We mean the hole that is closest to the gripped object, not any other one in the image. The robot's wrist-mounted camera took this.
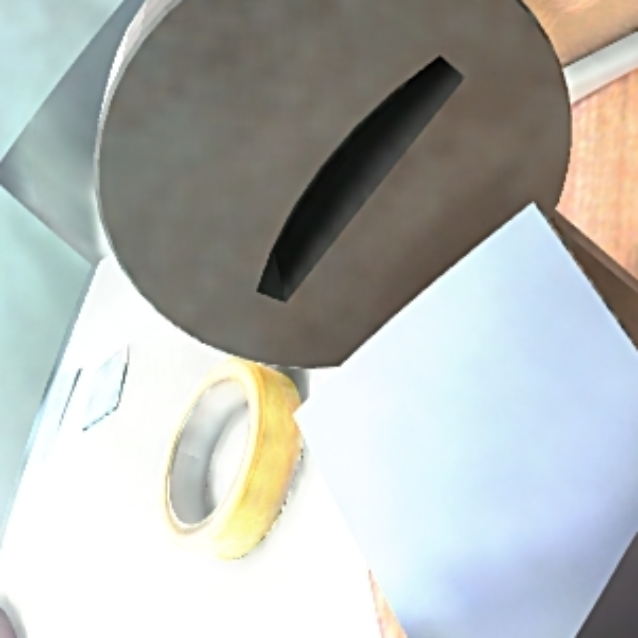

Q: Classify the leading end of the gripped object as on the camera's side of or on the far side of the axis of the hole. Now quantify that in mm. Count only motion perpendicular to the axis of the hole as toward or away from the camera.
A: Far side, 0.6 mm

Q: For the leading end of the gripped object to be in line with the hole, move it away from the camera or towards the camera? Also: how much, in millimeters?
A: Towards, 0.6 mm

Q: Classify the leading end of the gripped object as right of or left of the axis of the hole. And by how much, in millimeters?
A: Left, 0.2 mm

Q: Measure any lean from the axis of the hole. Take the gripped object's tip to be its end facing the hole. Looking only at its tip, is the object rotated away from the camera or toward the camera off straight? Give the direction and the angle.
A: Toward the camera, 26°

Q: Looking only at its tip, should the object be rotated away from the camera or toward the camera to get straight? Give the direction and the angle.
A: Away from the camera, 26°

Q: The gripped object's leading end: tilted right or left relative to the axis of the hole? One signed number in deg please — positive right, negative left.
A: -6
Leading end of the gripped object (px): x=402, y=320
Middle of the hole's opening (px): x=346, y=181
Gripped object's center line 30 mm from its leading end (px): x=570, y=598
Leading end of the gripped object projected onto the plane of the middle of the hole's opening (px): x=346, y=185
